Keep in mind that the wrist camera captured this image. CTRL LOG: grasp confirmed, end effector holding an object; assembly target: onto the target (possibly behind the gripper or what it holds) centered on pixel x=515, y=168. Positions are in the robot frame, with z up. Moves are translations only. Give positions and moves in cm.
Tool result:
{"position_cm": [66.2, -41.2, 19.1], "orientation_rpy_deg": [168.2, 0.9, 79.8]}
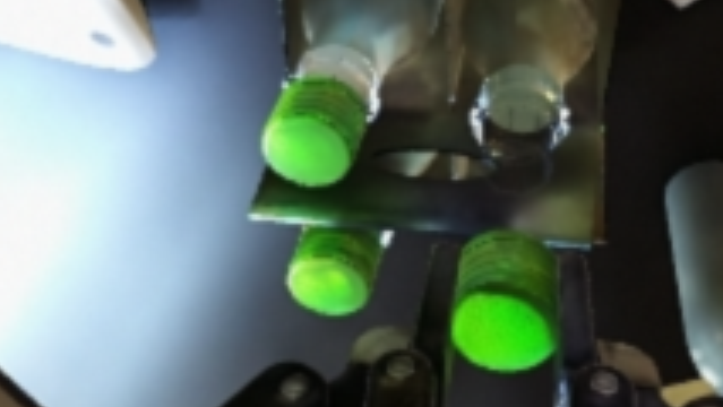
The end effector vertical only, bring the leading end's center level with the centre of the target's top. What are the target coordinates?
[66.2, -41.2, 16.1]
